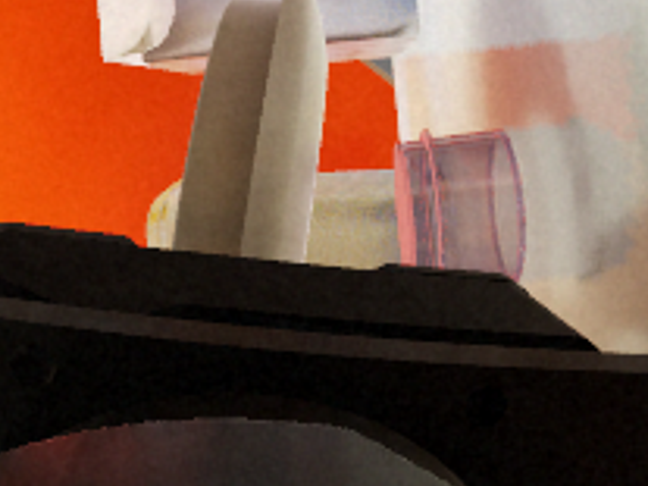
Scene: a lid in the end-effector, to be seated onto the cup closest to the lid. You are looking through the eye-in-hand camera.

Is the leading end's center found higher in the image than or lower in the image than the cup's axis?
Lower

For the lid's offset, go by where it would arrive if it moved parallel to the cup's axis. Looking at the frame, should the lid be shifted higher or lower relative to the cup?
Higher

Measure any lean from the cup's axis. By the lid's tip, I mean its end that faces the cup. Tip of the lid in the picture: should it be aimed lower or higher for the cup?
higher

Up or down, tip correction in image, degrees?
Up 13°

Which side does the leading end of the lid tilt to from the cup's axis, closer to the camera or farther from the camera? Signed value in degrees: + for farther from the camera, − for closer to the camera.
+5

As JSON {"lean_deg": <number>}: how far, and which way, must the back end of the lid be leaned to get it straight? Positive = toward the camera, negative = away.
{"lean_deg": -5}

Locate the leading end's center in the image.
(299, 243)

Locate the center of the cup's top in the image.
(401, 217)

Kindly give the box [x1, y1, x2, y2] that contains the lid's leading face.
[269, 39, 330, 448]

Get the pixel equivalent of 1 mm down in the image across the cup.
3.7

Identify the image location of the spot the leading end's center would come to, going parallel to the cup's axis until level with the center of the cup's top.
(404, 234)
